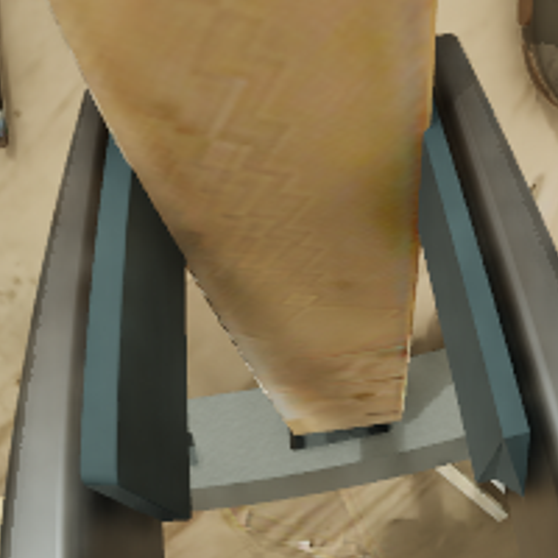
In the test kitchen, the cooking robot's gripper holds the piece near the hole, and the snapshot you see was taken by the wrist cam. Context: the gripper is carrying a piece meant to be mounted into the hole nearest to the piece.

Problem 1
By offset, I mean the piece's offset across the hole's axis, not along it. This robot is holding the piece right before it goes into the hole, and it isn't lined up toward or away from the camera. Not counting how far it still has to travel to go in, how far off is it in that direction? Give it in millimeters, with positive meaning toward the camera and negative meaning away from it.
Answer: +1.9 mm
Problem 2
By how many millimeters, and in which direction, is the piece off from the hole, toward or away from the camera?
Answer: 1.9 mm toward the camera
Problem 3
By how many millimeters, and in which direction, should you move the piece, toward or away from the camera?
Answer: 1.9 mm away from the camera
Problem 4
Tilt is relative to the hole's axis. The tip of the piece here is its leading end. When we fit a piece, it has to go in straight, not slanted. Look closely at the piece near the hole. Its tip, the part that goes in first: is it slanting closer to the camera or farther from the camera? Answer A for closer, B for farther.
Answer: B
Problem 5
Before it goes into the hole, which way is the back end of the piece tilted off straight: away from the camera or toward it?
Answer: The back end is tilted 5° toward the camera.
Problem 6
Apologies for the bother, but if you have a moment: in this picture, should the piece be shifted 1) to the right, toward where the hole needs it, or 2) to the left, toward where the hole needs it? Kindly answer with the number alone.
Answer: 2
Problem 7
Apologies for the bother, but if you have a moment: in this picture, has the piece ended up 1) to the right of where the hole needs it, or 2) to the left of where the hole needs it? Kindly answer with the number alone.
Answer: 1
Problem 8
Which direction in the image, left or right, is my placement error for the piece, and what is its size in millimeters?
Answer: Right, 3.3 mm
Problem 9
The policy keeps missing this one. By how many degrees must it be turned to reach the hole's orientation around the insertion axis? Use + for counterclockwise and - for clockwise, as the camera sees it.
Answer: 4°
